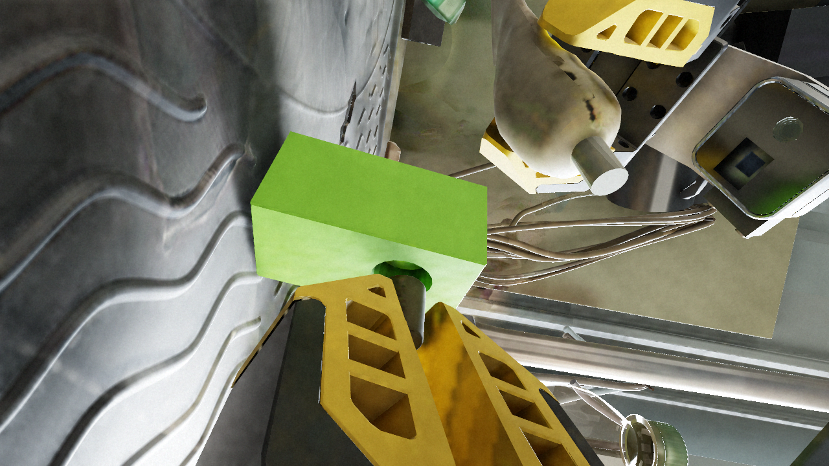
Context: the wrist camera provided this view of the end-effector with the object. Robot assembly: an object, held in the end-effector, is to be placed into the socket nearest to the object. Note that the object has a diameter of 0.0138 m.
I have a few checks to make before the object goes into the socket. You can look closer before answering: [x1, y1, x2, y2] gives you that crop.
[330, 200, 470, 340]
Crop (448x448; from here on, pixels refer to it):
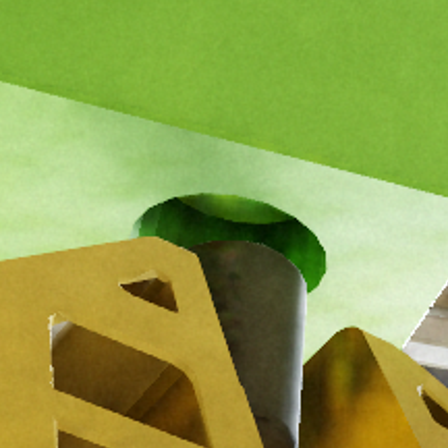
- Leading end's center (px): (232, 288)
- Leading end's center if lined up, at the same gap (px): (221, 290)
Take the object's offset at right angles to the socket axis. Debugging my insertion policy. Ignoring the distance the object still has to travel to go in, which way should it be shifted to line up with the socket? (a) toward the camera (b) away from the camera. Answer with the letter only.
b
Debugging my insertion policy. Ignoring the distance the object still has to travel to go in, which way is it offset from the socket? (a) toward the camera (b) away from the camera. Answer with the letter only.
a
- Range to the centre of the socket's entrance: 12.3 cm
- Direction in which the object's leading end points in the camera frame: [0.03, -0.65, 0.76]
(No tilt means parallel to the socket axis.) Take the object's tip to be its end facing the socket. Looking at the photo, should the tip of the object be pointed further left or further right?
It should be pointed further right.
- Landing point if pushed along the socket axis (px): (238, 252)
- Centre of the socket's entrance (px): (227, 254)
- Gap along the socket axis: 4.0 mm
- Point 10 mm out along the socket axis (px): (211, 345)
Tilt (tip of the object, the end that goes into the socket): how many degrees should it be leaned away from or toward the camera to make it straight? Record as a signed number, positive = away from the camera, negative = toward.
-8.7°
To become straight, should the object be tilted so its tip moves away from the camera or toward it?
It should be tilted so its tip moves toward the camera.
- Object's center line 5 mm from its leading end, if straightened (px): (224, 334)
